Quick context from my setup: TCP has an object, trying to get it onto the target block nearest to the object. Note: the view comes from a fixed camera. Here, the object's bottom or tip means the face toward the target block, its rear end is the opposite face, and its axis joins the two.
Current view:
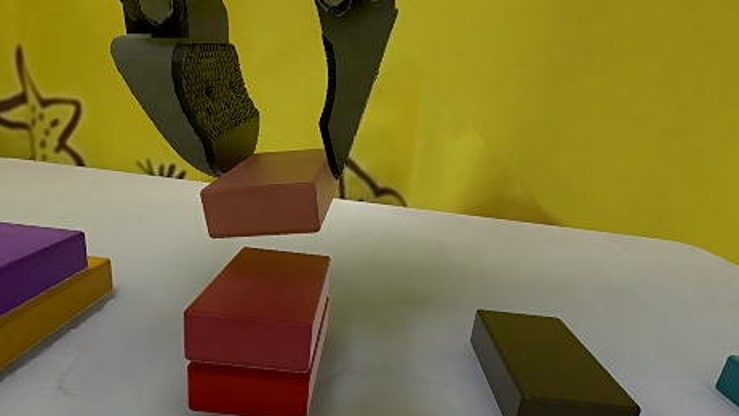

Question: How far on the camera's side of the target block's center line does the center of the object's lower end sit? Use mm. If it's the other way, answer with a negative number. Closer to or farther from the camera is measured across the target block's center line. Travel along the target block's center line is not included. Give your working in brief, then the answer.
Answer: Bottom at [284, 208], target block at [270, 277]
Gap along the axis ≈ 14.7 mm
Pushed straight on, it lands at [282, 254]
Its miss has a component of 23.8 px away from the camera
Scale that way ≈ 0.99 px/mm
Offset = 23.8 / 0.99 = 24.0 mm
Final answer: -24.0
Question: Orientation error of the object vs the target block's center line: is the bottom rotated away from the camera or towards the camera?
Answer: Away
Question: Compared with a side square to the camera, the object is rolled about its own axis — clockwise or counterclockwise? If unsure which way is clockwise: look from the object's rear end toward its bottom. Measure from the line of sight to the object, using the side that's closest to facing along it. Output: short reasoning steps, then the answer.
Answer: Across its bottom, its midline runs from [237, 210] to [331, 205]
Square to the camera, that would run from [236, 213] to [331, 202]
So it's rolled about 12° clockwise
Final answer: Clockwise
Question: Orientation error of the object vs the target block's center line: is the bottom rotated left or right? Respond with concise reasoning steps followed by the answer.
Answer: Bottom at [284, 208]
10 mm back along its center line: [279, 174]
If it were straight, that would be at [286, 174]
The difference has a component of 6.4 px left
At about 3.39 px/mm, that's 6.4 / 3.39 = 1.9 mm
Its rear end leans asin(1.9 / 10) = 11° that way, so its bottom points right
Final answer: Right
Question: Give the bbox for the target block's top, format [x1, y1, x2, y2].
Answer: [179, 245, 332, 325]
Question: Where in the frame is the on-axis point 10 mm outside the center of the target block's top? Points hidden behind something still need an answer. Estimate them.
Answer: [272, 242]
